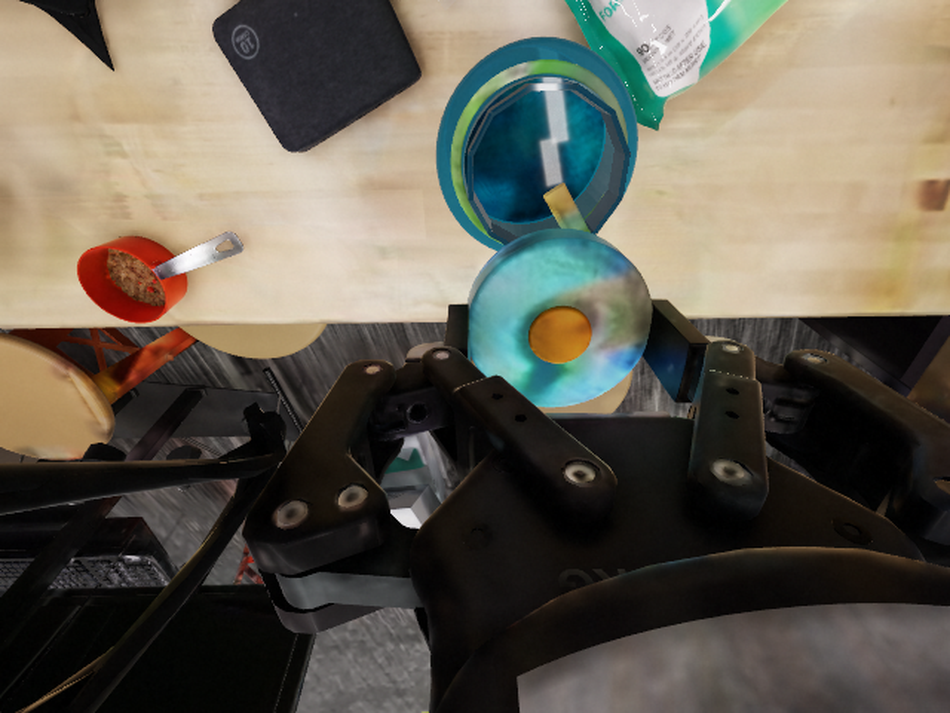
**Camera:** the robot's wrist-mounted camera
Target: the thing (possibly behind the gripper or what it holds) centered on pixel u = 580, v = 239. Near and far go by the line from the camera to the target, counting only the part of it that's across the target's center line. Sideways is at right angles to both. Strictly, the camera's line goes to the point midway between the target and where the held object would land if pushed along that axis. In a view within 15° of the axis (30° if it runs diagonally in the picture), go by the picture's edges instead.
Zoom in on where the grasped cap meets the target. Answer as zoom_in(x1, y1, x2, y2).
zoom_in(370, 100, 750, 480)
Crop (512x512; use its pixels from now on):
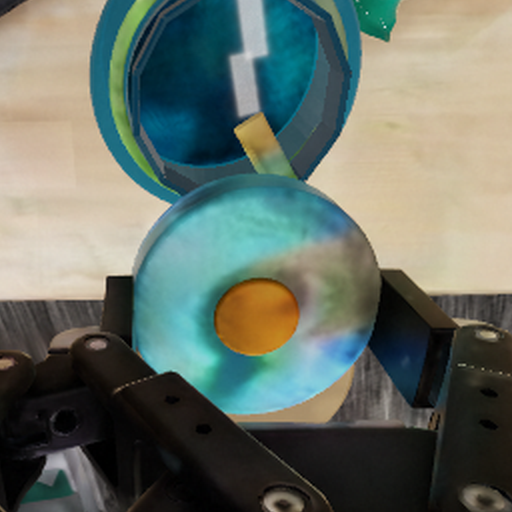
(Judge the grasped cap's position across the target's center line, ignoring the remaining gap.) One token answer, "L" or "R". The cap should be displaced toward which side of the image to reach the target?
R
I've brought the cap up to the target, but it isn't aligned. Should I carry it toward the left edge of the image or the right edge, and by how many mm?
The right edge, 22.1 mm
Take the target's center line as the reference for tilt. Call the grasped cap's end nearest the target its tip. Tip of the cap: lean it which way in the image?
Right
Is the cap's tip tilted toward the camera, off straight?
No.
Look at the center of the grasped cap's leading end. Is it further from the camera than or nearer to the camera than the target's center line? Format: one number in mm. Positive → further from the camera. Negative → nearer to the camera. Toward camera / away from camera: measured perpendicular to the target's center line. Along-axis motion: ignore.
17.0
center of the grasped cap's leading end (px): (245, 291)
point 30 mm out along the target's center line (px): (308, 226)
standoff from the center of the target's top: 17.2 mm
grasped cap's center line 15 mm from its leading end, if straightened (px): (253, 316)
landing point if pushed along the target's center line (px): (237, 265)
